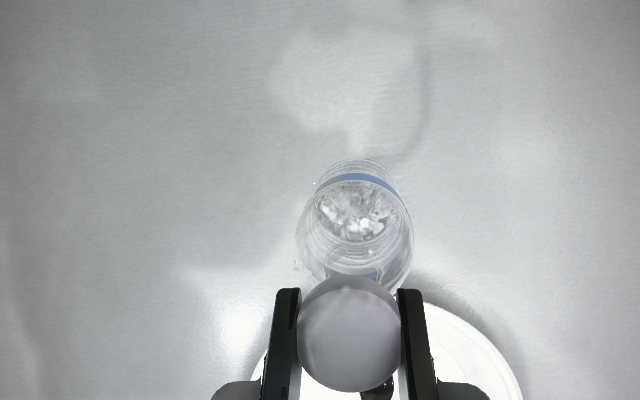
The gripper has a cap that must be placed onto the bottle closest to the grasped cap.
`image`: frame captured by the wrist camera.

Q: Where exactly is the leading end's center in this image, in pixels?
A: [349, 323]

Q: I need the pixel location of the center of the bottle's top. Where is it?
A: [352, 278]

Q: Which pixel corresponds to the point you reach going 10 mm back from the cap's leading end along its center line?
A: [349, 338]

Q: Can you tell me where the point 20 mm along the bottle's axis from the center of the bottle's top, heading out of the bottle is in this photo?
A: [351, 297]

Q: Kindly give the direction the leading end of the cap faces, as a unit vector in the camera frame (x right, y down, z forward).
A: [0.07, -0.16, 0.98]

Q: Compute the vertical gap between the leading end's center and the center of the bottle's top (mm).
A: 57.3 mm

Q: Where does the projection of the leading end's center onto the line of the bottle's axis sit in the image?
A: [349, 345]

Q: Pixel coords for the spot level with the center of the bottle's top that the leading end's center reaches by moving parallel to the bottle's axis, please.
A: [352, 262]

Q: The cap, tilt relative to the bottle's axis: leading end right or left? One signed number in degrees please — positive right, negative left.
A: 0

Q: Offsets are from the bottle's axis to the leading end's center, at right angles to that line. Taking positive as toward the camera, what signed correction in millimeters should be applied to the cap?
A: -6.8 mm

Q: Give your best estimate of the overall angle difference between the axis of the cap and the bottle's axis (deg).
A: 1°
